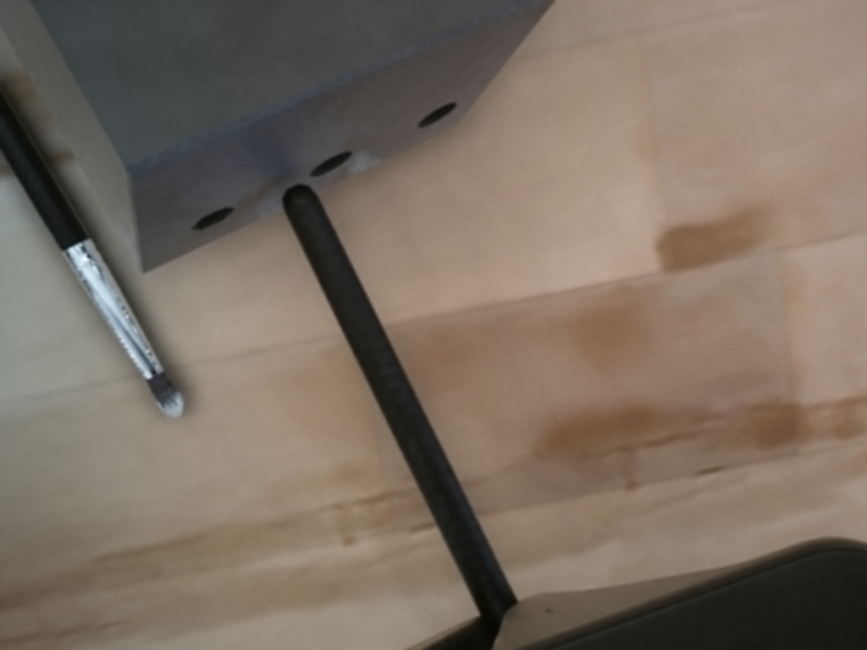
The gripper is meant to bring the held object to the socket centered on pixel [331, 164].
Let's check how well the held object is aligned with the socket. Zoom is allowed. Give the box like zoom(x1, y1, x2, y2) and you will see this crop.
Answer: zoom(200, 90, 500, 390)
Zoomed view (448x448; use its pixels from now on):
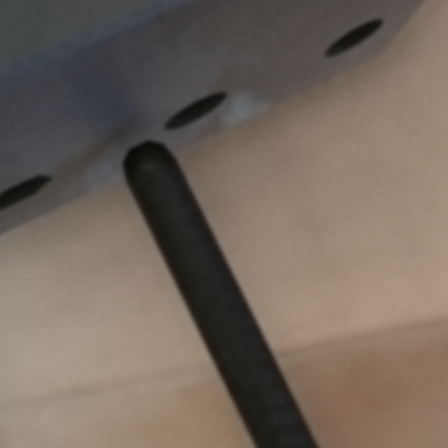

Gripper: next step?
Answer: Swing the held object's back end 4° right and 15° to the near side, pivoting on its leading end. Shift the held object 5.9 mm right and 6.5 mm to the far side. Then guide it straight in.

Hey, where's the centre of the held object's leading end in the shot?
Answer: (138, 144)

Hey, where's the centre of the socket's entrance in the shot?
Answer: (195, 111)

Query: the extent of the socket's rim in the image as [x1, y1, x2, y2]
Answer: [163, 92, 226, 130]

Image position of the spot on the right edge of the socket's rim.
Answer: (227, 93)

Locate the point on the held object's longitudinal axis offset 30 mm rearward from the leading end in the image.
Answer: (286, 443)

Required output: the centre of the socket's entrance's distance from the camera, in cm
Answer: 11.8 cm

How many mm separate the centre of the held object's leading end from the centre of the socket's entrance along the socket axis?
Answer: 1.6 mm

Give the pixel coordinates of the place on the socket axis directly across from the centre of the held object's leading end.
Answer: (204, 126)

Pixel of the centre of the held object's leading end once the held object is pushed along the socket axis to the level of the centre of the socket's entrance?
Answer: (129, 128)
